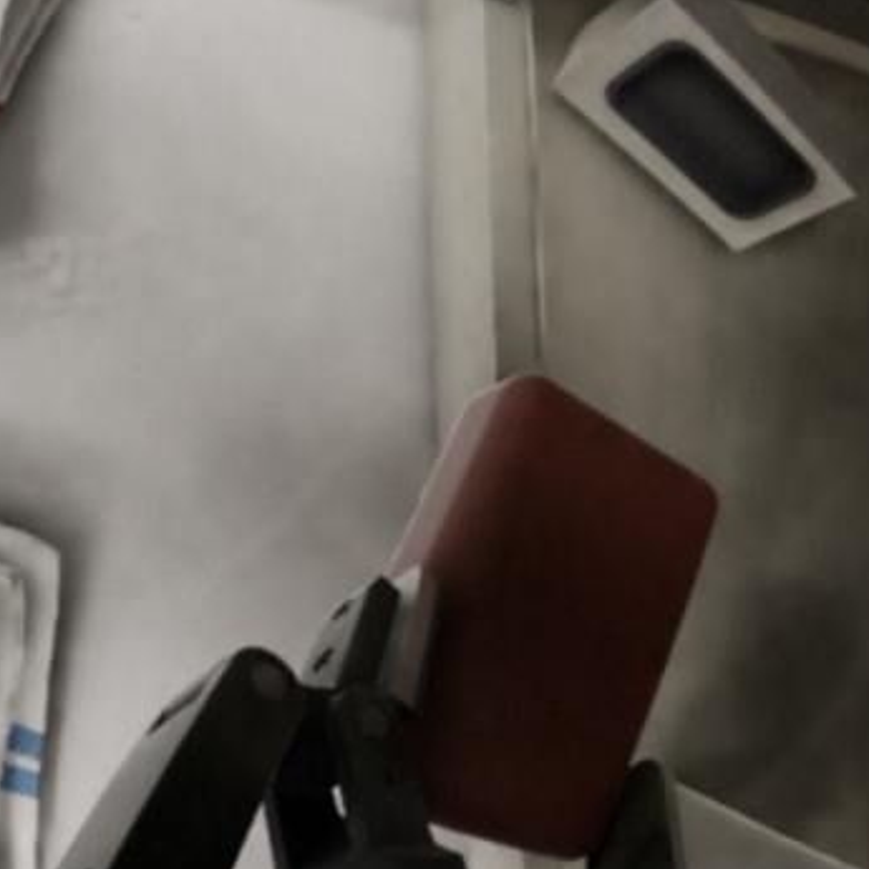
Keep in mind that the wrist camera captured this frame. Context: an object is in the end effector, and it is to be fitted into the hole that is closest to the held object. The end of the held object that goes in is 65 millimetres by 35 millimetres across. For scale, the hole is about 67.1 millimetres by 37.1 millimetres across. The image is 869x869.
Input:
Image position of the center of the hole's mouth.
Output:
(712, 137)
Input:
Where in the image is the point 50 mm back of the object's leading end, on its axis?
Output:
(528, 622)
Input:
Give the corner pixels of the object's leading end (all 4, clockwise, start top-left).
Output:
(482, 388), (536, 363), (720, 482), (653, 492)
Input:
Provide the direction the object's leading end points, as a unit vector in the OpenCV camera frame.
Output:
[0.36, -0.84, 0.41]
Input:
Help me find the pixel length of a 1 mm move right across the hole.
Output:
3.0
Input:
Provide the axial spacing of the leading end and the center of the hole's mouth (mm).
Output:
114 mm
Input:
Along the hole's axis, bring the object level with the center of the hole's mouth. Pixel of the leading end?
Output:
(695, 145)
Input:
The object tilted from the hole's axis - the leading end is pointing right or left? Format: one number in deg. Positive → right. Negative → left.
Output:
2
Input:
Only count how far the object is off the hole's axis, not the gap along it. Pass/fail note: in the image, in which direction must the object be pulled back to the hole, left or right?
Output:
Right
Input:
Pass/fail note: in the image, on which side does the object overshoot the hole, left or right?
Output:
Left
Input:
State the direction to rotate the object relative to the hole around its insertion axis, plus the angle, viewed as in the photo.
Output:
clockwise, 4°
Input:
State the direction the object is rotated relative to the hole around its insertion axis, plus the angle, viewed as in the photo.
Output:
counterclockwise, 4°
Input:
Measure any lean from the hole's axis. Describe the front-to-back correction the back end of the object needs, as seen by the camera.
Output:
Leaning toward the camera
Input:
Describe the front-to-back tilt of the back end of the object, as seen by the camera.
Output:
Leaning away from the camera
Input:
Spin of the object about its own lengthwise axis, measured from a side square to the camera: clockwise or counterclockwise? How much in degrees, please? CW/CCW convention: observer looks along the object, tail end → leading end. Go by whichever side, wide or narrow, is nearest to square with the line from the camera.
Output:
clockwise, 28°
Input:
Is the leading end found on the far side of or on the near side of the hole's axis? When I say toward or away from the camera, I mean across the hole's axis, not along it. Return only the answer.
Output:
far side
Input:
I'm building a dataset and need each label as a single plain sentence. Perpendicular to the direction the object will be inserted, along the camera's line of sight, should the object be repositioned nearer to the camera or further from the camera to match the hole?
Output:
It should be repositioned nearer to the camera.
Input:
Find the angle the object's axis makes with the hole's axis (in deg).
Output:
6°
